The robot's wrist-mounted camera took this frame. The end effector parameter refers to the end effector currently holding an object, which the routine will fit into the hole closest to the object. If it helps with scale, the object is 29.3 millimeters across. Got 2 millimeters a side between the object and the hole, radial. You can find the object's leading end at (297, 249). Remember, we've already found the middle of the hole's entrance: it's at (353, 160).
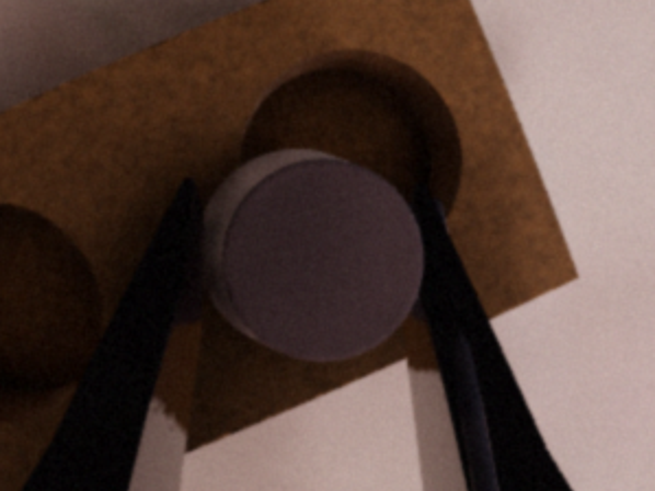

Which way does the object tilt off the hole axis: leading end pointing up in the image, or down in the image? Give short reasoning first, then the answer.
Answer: Leading end at (297, 249)
30 mm back along its center line: (319, 258)
If it were straight, that would be at (318, 268)
The difference has a component of 9.7 px up in the image
At about 9.01 px/mm, that's 9.7 / 9.01 = 1.1 mm
Its back end leans asin(1.1 / 30) = 2° that way, so its leading end points down in the image
Answer: Down
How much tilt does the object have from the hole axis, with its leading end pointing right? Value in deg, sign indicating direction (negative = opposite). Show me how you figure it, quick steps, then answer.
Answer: Leading end at (297, 249)
30 mm back along its center line: (319, 258)
If it were straight, that would be at (318, 268)
The difference has a component of 1.3 px right
At about 9.0 px/mm, that's 1.3 / 9.0 = 0.1 mm
Its back end leans asin(0.1 / 30) = 0° that way
Answer: 0
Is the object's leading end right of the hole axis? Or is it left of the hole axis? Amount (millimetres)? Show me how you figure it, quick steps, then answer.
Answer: Leading end at (297, 249), hole at (353, 160)
Gap along the axis ≈ 0.6 mm
Pushed straight in, it lands at (297, 249)
Its miss has a component of 55.9 px left
Scale that way ≈ 6.76 px/mm
Offset = 55.9 / 6.76 = 8.3 mm
Answer: Left, 8.3 mm
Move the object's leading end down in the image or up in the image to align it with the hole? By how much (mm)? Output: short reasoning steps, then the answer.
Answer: Leading end at (297, 249), hole at (353, 160)
Gap along the axis ≈ 0.6 mm
Pushed straight in, it lands at (297, 249)
Its miss has a component of 88.3 px down in the image
Scale that way ≈ 6.8 px/mm
Offset = 88.3 / 6.8 = 13.0 mm
Answer: Up, 13.0 mm
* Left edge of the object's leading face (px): (197, 250)
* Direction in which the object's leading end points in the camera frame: [-0.16, 0.00, 0.99]
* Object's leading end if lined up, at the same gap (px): (353, 160)
